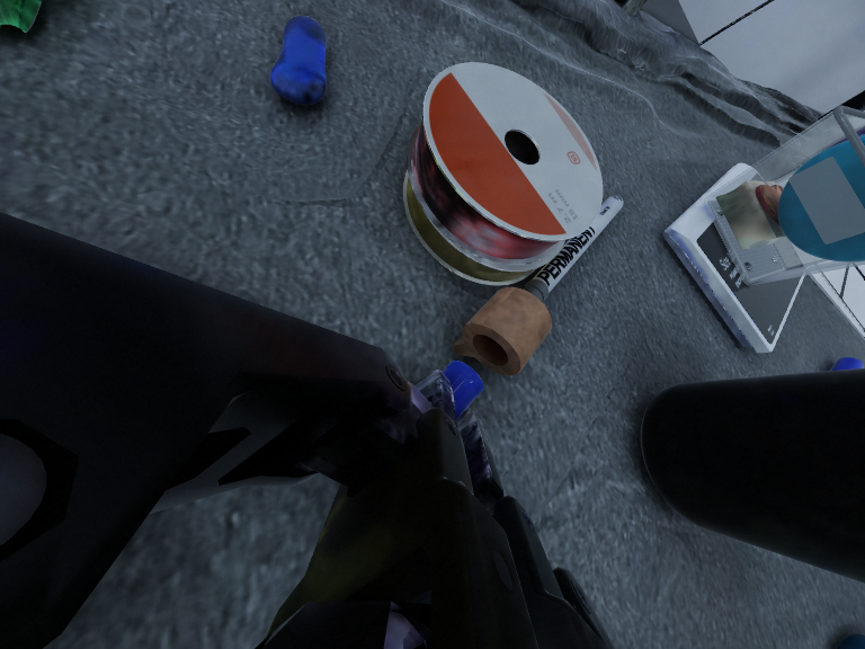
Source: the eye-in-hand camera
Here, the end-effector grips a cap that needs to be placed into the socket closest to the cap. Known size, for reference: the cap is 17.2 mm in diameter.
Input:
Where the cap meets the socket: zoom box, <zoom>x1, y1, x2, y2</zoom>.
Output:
<zoom>420, 320, 540, 440</zoom>
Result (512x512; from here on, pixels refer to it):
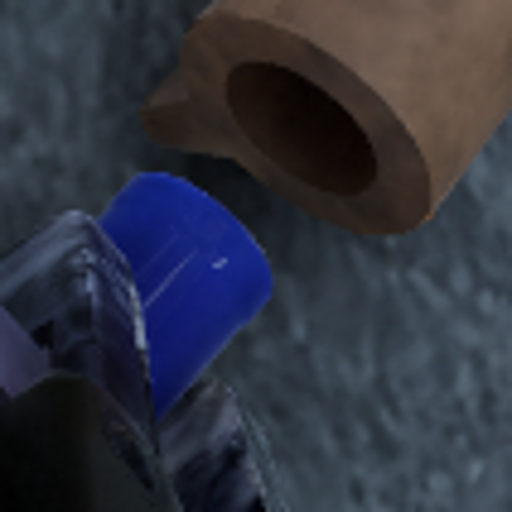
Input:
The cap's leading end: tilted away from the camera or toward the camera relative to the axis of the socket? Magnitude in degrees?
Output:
Away, 0.3°
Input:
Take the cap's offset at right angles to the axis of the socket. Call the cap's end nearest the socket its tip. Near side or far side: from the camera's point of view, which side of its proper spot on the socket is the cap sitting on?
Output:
Far side
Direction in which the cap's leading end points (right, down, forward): [0.66, -0.62, 0.42]
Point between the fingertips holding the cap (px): [71, 389]
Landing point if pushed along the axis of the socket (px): [289, 132]
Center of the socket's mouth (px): [298, 129]
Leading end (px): [203, 233]
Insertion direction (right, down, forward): [0.65, -0.63, 0.42]
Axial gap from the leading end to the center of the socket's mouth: 14.5 mm
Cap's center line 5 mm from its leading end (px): [171, 269]
